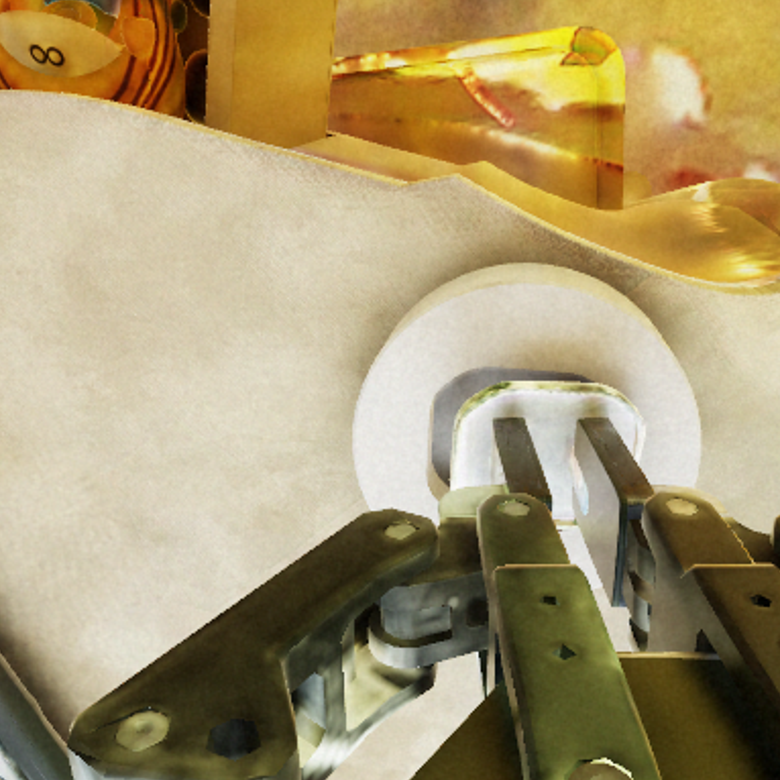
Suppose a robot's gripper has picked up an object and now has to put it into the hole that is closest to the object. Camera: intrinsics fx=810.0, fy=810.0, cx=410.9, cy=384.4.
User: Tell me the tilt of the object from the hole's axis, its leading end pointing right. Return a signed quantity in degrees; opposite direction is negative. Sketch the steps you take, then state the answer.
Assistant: Leading end at (543, 453)
10 mm back along its center line: (551, 480)
If it were straight, that would be at (545, 472)
The difference has a component of 5.8 px right
At about 4.93 px/mm, that's 5.8 / 4.93 = 1.2 mm
Its rear end leans asin(1.2 / 10) = 7° that way, so its leading end points left
=> -7
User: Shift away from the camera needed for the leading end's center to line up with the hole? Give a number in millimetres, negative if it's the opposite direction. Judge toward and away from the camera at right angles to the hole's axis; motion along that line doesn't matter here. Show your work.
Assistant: Leading end at (543, 453), hole at (521, 451)
Gap along the axis ≈ 5.0 mm
Pushed straight in, it lands at (543, 445)
Its miss has a component of 6.0 px toward the camera
Scale that way ≈ 4.16 px/mm
Offset = 6.0 / 4.16 = 1.4 mm
=> 1.4
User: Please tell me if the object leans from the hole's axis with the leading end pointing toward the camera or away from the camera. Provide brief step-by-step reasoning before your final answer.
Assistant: If it were straight, the object would be seen about 22° from end-on
It's seen about 34° from end-on
Its rear end leans 34 - 22 = 12° away from the camera, so its leading end points toward the camera
=> toward
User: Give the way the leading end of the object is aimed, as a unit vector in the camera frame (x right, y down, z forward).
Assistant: [-0.01, -0.47, 0.88]
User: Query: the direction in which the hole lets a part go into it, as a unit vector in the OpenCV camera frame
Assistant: [0.13, -0.30, 0.94]
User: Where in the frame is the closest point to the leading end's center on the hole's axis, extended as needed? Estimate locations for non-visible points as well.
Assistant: (522, 460)
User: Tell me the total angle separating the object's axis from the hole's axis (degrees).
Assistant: 13°
